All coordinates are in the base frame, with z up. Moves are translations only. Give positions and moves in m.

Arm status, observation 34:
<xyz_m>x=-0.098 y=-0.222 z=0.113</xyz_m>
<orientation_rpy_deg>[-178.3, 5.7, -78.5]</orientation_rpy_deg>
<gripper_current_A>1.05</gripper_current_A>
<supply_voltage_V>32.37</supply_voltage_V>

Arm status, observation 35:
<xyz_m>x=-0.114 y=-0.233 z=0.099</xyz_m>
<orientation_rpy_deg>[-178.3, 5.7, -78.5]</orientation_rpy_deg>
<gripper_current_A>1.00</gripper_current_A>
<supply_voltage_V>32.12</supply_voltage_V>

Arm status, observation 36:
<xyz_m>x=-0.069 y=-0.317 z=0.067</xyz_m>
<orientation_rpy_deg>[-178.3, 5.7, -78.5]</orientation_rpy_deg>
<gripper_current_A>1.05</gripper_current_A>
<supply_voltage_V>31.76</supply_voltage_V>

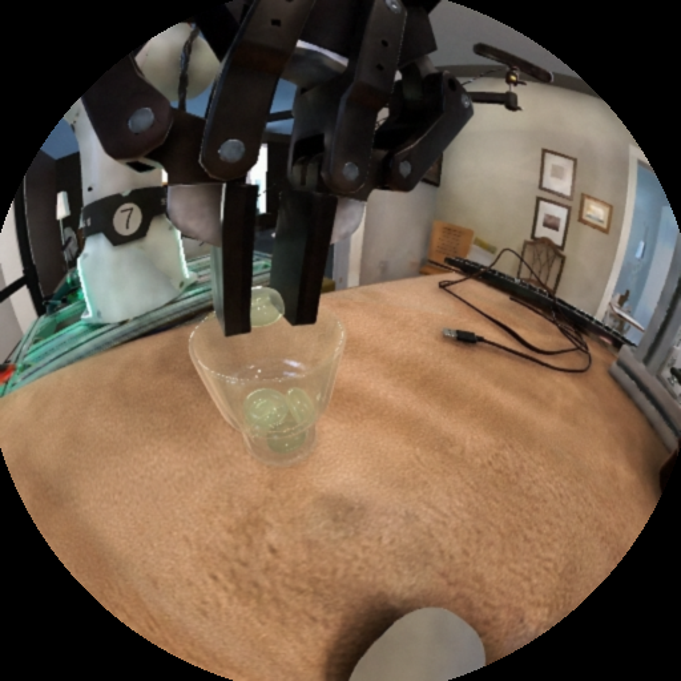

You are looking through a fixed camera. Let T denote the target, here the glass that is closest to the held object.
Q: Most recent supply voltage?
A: 31.76 V

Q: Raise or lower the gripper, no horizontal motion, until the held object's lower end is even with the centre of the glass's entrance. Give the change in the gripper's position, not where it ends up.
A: x=0.000 y=0.000 z=-0.004

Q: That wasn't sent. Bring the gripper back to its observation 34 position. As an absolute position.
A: x=-0.098 y=-0.222 z=0.113
